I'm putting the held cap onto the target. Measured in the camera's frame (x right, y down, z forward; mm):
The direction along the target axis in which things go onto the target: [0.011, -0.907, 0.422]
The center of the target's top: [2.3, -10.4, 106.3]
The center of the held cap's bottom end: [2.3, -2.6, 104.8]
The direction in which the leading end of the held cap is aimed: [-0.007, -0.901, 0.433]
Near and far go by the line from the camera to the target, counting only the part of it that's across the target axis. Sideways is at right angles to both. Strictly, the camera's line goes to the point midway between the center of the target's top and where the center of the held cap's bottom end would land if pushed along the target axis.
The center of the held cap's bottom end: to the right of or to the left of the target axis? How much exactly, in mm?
0.0 mm
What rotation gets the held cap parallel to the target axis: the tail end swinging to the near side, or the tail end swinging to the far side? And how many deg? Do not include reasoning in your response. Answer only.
1 degree to the far side
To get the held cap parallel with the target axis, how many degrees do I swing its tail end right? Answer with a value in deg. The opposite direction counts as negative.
-1
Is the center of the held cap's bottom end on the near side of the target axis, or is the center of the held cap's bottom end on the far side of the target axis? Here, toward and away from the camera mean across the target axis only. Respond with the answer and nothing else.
far side
